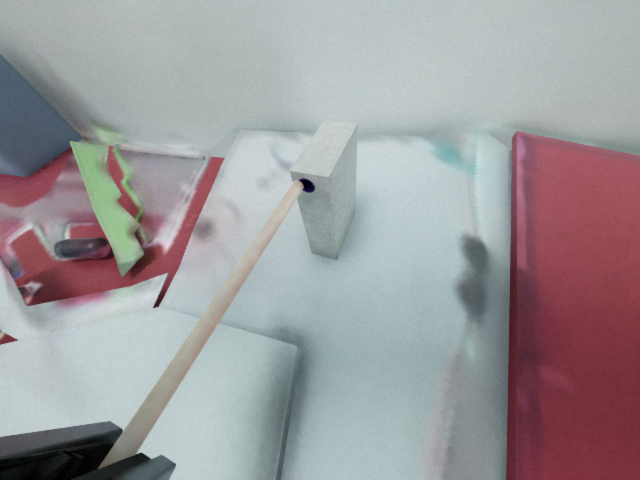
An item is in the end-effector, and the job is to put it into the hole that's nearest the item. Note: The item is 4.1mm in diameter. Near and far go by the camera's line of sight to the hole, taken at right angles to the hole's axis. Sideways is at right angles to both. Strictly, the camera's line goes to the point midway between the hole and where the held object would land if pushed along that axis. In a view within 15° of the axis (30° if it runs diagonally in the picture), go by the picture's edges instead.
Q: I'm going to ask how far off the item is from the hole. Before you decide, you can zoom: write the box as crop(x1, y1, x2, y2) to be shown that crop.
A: crop(230, 150, 330, 250)
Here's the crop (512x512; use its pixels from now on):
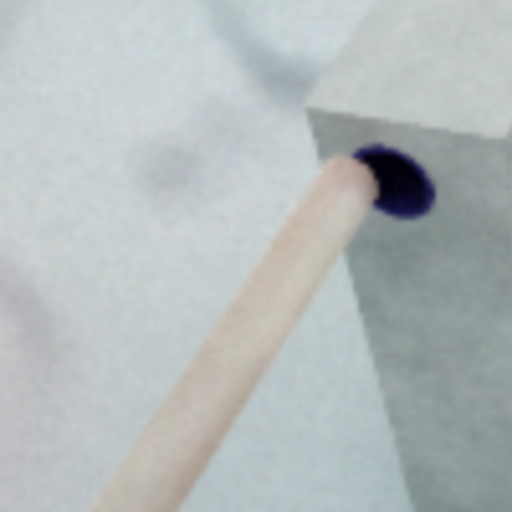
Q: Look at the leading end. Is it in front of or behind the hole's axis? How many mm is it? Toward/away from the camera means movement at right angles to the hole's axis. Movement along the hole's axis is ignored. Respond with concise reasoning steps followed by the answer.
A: Leading end at [353, 176], hole at [391, 183]
Gap along the axis ≈ 1.8 mm
Pushed straight in, it lands at [364, 159]
Its miss has a component of 4.4 px toward the viewer
Scale that way ≈ 9.47 px/mm
Offset = 4.4 / 9.47 = 0.5 mm
=> 0.5 mm in front
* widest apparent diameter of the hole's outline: 79 px
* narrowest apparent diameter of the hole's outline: 51 px
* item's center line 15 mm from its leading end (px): [252, 331]
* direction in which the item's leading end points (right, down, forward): [0.37, -0.77, 0.51]
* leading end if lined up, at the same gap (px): [381, 200]
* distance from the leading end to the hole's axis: 2.5 mm
